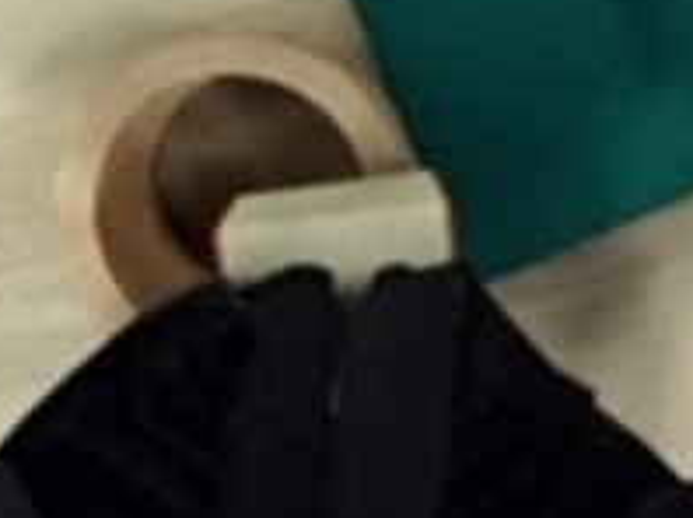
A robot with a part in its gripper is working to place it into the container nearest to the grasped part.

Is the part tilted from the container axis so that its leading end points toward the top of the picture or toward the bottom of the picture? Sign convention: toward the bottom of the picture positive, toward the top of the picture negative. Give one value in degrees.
-2
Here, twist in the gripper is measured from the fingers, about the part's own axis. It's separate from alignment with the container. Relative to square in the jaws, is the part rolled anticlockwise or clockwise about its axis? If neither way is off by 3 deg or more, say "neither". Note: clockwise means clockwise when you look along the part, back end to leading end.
anticlockwise
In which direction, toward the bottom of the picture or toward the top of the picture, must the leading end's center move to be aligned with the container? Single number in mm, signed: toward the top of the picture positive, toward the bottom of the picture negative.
8
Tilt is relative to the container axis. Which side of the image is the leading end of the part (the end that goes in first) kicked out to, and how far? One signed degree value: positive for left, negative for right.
2°
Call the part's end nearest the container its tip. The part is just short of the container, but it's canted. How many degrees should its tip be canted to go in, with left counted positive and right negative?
-2°
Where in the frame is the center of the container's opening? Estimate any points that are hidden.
(230, 213)
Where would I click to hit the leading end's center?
(347, 276)
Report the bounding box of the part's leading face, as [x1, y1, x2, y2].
[234, 169, 457, 379]
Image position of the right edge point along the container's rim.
(371, 215)
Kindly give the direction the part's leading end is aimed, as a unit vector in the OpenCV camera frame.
[0.06, 0.01, 1.00]
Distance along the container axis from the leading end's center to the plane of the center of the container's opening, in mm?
Unclear when looking along the axis: probably 0 to 14 mm. A look from the side would settle it.
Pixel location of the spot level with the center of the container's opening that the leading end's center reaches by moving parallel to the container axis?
(349, 266)
